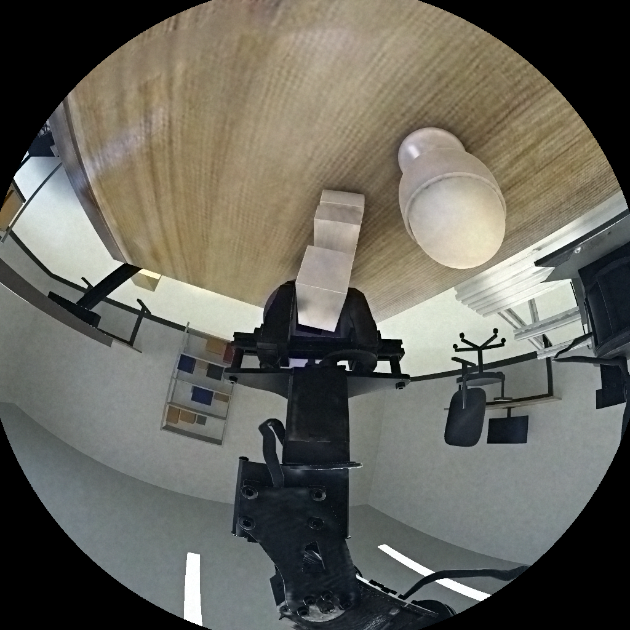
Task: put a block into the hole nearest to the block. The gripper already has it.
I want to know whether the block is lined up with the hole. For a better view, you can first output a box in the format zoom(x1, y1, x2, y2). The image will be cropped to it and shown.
zoom(260, 240, 370, 350)
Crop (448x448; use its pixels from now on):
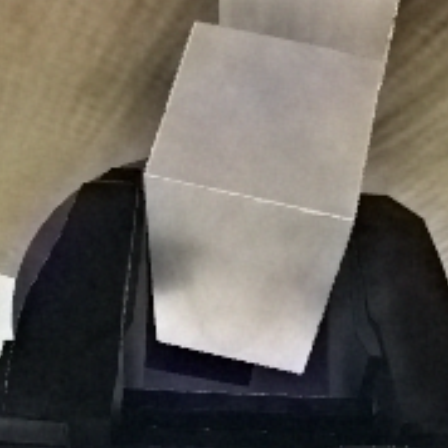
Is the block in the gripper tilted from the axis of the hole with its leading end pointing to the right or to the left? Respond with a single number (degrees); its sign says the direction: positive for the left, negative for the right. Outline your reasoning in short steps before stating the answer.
Leading end at x=245, y=292
50 mm back along its center line: x=263, y=158
If it were straight, that would be at x=261, y=159
The difference has a component of 1.9 px to the right
At about 6.59 px/mm, that's 1.9 / 6.59 = 0.3 mm
Its tail end leans asin(0.3 / 50) = 0° that way
So: 0
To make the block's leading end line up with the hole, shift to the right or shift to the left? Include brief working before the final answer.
Leading end at x=245, y=292, hole at x=187, y=302
Gap along the axis ≈ 2.9 mm
Pushed straight in, it lands at x=244, y=298
Its miss has a component of 57.2 px to the right
Scale that way ≈ 4.95 px/mm
Offset = 57.2 / 4.95 = 11.6 mm
So: Left
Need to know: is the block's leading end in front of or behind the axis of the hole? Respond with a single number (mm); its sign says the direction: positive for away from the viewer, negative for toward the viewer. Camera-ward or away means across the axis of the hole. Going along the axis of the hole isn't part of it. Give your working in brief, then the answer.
Leading end at x=245, y=292, hole at x=187, y=302
Gap along the axis ≈ 2.9 mm
Pushed straight in, it lands at x=244, y=298
Its miss has a component of 7.1 px away from the viewer
Scale that way ≈ 4.52 px/mm
Offset = 7.1 / 4.52 = 1.6 mm
So: 1.6
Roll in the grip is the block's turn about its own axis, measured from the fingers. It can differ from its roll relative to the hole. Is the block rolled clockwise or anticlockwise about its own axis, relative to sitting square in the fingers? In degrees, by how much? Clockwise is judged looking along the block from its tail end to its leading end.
11° clockwise
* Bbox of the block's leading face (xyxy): [156, 215, 329, 375]
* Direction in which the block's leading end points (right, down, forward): [-0.03, 0.40, 0.92]
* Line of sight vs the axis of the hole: 23°
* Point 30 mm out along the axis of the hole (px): x=185, y=233
